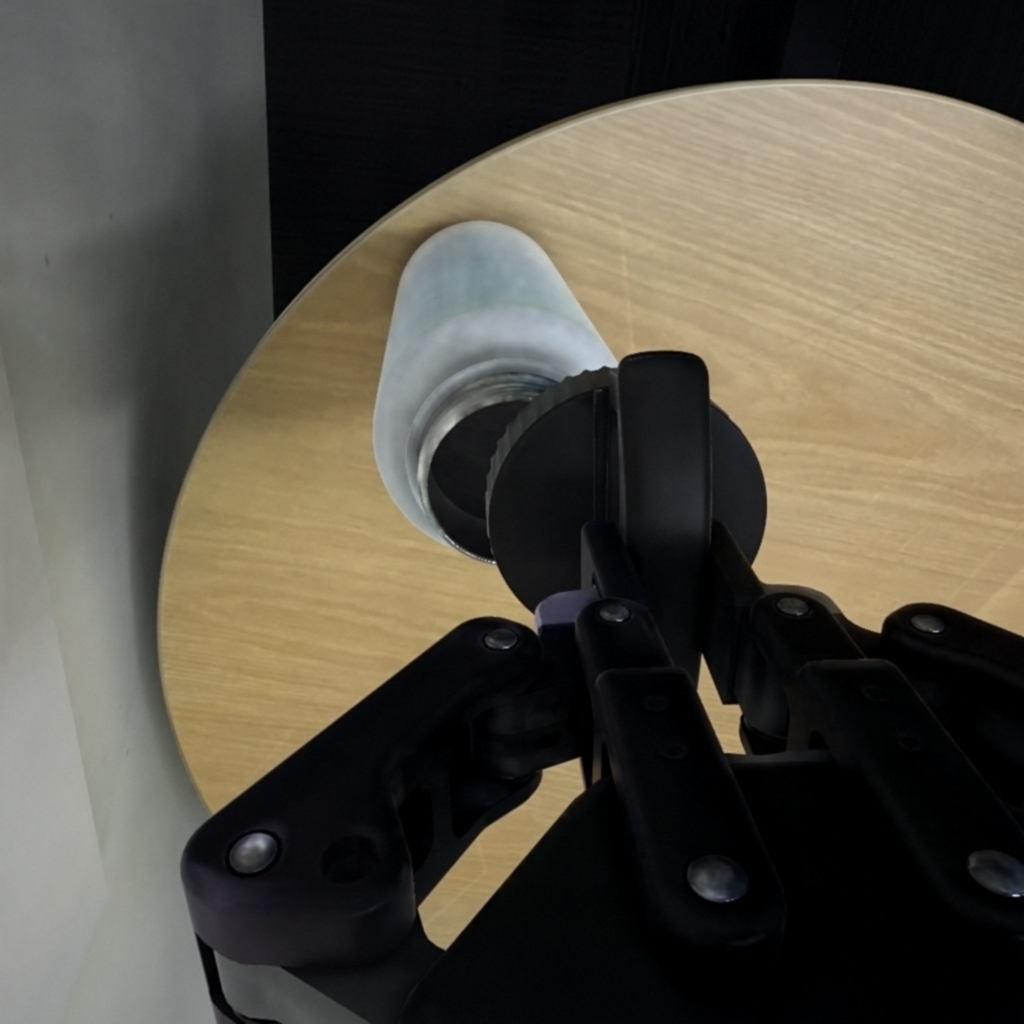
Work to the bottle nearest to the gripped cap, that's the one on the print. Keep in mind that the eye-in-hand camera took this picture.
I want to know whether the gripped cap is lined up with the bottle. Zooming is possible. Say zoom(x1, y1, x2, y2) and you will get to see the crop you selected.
zoom(250, 200, 870, 820)
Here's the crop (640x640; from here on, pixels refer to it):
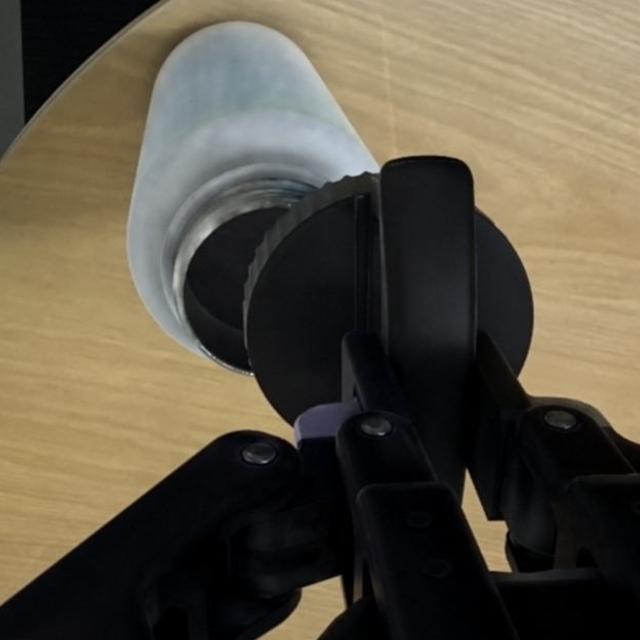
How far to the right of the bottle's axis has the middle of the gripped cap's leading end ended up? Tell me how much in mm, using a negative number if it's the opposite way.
+26.3
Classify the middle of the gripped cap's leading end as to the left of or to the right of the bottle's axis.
right
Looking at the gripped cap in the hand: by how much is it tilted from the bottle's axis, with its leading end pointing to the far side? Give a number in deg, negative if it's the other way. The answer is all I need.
+7
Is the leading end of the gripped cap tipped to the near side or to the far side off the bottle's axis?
far side
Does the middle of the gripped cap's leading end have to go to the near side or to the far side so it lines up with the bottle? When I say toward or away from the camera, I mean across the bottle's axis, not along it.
far side
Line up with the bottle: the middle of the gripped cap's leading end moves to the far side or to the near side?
far side
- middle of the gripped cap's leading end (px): (377,302)
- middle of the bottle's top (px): (274,295)
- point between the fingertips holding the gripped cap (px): (413,372)
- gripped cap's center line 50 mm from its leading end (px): (414,384)
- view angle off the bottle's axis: 26 degrees
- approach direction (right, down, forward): [-0.08, -0.46, 0.89]
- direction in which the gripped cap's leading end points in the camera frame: [-0.03, -0.35, 0.94]
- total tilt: 7 degrees
